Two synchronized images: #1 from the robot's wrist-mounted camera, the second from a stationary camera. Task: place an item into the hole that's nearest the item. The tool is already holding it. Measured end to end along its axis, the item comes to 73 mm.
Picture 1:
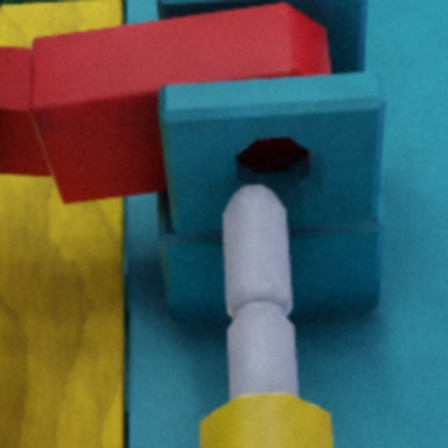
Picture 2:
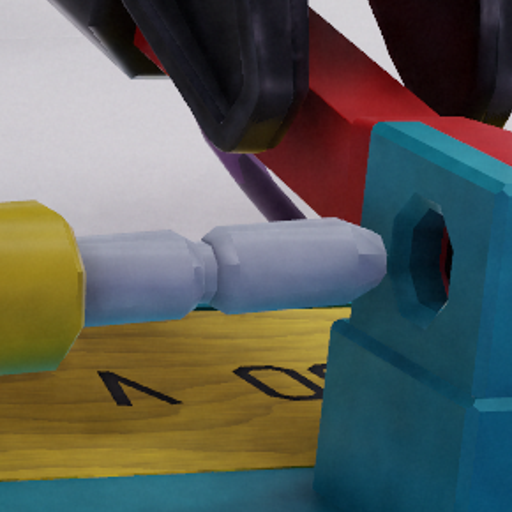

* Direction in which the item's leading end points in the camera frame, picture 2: [0.85, -0.05, 0.53]
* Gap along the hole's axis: 0.35 cm
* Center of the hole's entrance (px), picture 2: (421, 260)
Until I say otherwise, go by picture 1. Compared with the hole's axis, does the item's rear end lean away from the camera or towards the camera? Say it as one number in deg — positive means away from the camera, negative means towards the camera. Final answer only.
3
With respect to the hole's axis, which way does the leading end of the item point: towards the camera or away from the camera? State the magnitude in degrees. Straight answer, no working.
Towards, 3 degrees
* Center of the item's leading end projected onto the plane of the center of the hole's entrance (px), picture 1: (252, 176)
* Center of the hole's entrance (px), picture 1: (274, 173)
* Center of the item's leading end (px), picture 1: (253, 196)
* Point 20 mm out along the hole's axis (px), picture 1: (282, 294)
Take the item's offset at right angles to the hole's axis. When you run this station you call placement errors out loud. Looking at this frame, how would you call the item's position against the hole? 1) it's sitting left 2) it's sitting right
1
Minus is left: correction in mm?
2.9 mm
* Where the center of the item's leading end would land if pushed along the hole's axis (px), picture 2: (408, 257)
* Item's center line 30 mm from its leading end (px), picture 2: (92, 280)
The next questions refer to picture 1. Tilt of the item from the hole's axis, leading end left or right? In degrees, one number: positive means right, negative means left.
0
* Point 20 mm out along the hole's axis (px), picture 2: (235, 264)
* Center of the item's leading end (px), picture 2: (376, 257)
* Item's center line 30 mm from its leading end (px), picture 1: (264, 396)
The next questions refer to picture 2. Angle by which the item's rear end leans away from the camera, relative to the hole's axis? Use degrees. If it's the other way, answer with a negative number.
1
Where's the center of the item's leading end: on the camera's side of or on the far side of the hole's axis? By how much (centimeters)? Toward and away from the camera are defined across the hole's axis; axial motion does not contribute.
Far side, 0.29 cm
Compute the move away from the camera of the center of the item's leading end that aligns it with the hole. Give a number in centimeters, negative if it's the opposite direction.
-0.29
